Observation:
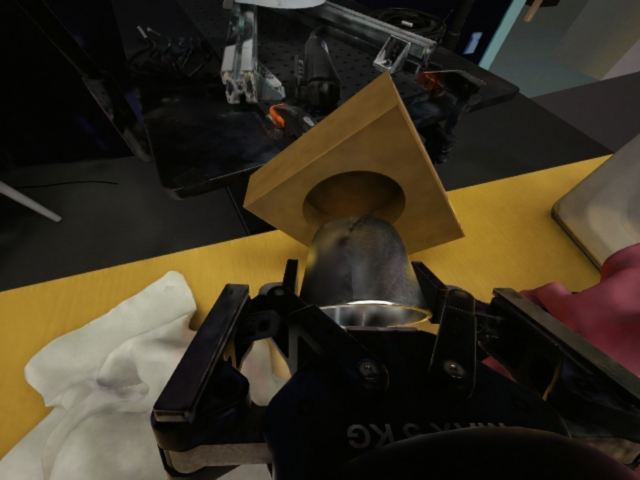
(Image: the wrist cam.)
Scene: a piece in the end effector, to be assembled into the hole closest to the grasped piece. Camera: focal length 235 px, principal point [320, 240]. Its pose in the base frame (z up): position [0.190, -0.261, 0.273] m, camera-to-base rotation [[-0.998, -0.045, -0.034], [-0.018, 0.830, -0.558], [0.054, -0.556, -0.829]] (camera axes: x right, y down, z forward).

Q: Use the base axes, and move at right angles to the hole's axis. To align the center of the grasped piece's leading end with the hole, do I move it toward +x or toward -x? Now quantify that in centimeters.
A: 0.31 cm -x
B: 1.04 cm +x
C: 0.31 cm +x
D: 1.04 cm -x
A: C
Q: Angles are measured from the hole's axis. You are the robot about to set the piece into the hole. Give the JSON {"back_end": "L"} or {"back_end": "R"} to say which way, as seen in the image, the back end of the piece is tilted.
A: {"back_end": "L"}
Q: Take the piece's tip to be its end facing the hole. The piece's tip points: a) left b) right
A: b
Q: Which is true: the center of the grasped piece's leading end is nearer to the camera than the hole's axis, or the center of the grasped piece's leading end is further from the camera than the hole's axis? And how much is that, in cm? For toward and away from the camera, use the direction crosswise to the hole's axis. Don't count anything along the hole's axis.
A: 1.61 cm further
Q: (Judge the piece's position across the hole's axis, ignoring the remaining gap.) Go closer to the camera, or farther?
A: Closer.
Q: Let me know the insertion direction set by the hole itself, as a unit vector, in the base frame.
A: [0.02, -1.00, 0.00]
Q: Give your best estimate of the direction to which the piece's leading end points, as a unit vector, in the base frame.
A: [0.01, -0.99, 0.11]
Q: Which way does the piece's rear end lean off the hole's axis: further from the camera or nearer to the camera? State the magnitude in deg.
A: 6° further
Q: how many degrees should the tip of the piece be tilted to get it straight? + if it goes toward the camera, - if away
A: -6°
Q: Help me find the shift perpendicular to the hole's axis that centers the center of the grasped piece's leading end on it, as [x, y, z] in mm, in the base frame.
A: [3.1, 0.1, 15.8]
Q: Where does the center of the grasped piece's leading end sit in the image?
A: [354, 236]
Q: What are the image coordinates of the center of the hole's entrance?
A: [352, 211]
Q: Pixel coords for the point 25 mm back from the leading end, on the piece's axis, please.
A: [356, 270]
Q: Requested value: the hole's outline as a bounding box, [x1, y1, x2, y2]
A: [302, 170, 405, 239]
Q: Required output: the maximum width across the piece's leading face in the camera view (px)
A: 82
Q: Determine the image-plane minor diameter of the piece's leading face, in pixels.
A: 39
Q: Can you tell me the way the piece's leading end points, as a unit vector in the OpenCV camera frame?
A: [0.01, -0.89, 0.46]
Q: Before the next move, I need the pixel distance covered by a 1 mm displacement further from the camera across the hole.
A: 1.0
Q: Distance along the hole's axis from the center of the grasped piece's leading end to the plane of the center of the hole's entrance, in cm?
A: 1.01 cm
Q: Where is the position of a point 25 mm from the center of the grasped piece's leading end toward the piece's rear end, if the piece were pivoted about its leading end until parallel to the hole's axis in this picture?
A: [358, 268]
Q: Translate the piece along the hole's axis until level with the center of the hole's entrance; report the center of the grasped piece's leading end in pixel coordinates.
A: [353, 225]
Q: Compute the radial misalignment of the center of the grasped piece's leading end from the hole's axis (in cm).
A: 1.61
